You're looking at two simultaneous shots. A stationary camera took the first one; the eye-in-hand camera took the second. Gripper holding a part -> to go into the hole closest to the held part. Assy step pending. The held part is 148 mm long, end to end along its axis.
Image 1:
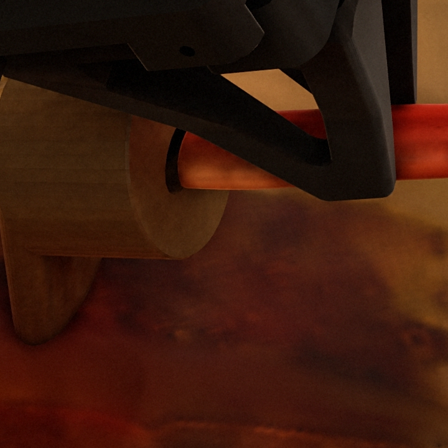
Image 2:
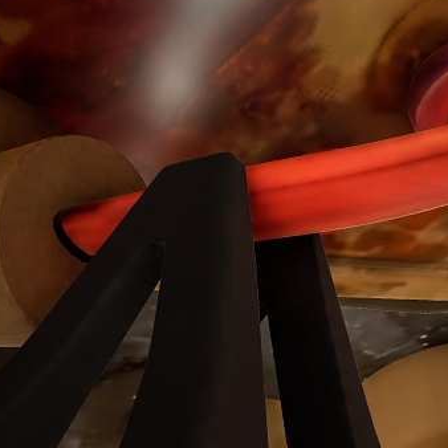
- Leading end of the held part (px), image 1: [186, 152]
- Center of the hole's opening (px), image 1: [182, 153]
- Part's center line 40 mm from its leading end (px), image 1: [381, 143]
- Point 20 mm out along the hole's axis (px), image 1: [277, 154]
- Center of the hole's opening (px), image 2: [88, 236]
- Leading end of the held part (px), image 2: [90, 235]
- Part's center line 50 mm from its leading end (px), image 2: [313, 194]
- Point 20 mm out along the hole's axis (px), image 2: [167, 224]
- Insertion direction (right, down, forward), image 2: [-0.80, 0.17, 0.57]
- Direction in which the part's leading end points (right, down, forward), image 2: [-0.77, 0.18, 0.61]
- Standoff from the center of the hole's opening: 0.6 mm
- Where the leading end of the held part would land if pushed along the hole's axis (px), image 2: [88, 235]
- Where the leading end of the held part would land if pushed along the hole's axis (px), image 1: [183, 152]
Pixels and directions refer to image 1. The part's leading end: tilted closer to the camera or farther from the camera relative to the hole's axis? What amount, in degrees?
Closer, 1 degree
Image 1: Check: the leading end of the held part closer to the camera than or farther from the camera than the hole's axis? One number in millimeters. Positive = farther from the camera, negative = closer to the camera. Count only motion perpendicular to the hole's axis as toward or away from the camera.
0.2
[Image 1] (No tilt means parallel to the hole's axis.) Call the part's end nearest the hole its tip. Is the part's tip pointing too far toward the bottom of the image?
Yes
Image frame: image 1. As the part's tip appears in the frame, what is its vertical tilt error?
Tip tilted down
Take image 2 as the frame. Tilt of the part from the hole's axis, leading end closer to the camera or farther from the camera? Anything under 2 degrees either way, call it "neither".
Farther
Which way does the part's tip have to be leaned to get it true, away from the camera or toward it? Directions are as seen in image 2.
Toward
